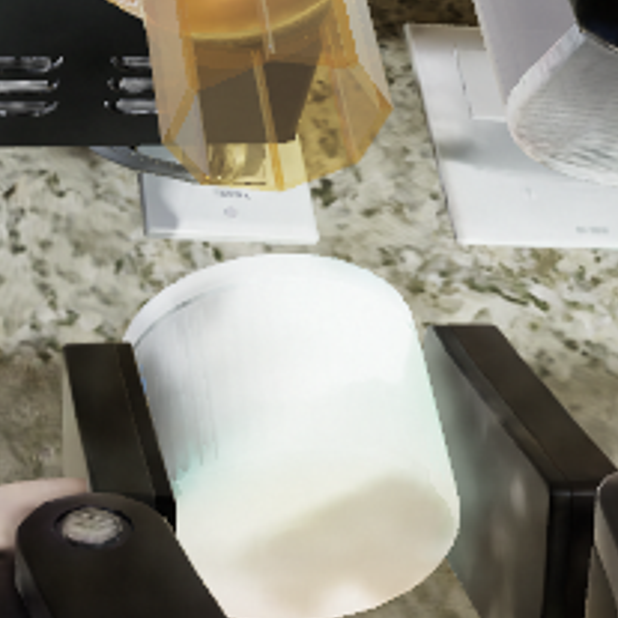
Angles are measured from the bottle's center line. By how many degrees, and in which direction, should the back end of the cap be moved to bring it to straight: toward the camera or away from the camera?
11°, away from the camera
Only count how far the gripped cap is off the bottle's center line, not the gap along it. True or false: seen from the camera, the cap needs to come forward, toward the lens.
True
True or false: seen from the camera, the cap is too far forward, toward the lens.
False
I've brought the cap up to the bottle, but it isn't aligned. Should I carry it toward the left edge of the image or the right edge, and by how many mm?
The right edge, 6 mm
